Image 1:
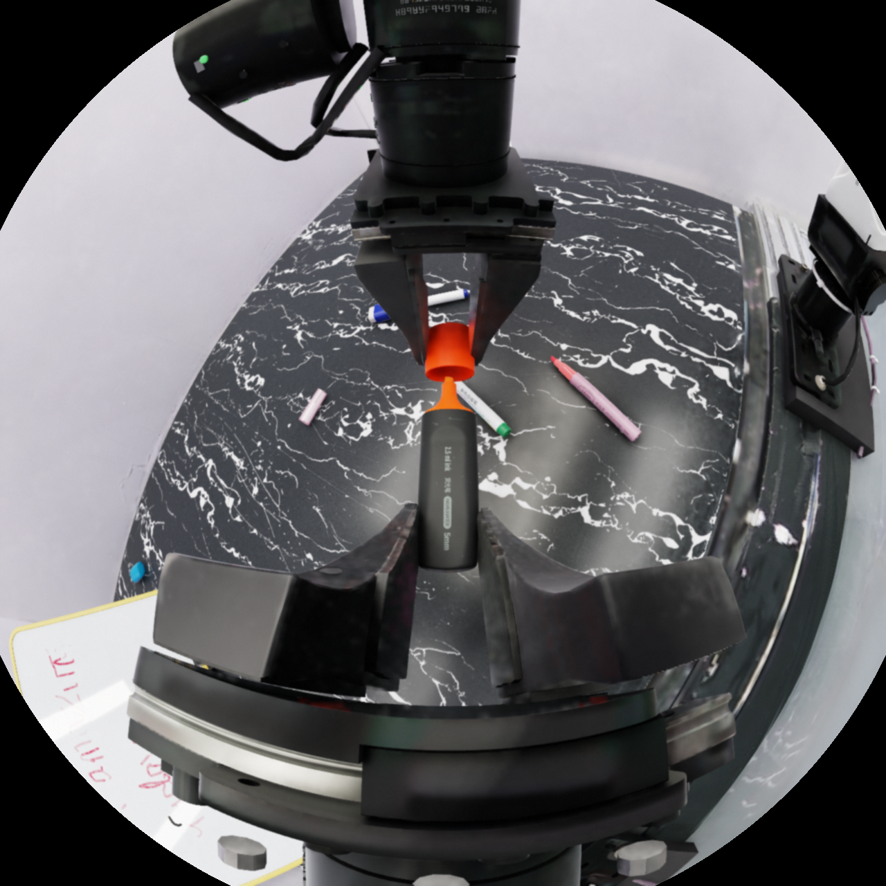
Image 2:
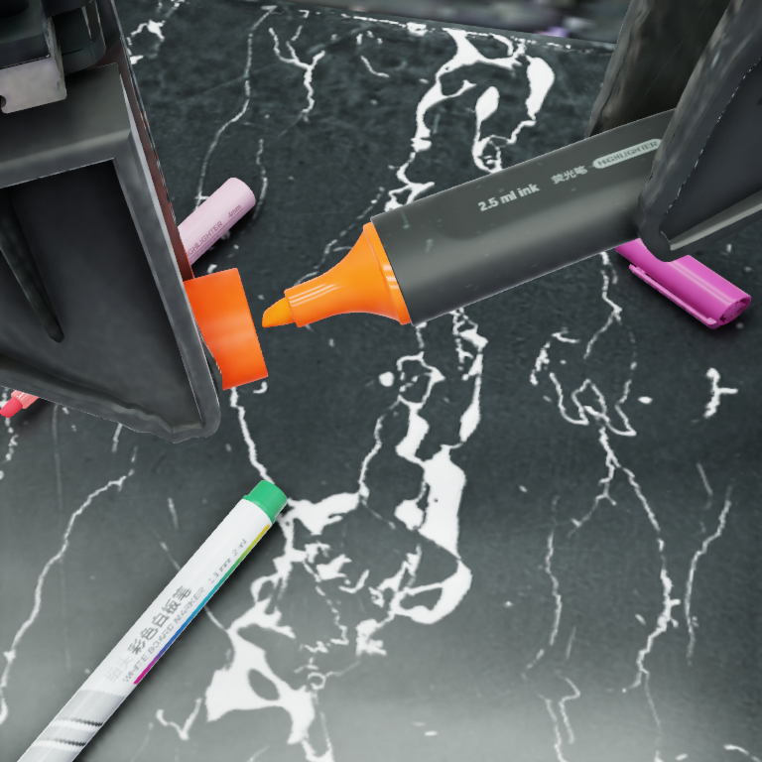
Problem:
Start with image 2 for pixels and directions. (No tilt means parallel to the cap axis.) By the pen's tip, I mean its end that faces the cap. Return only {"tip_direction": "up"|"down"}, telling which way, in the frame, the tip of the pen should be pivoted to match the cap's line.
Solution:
{"tip_direction": "up"}

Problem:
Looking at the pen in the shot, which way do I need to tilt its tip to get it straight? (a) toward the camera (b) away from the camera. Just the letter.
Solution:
a

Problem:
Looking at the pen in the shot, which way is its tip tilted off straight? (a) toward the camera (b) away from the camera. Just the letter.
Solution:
b

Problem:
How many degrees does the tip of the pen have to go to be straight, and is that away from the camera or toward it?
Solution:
5°, toward the camera
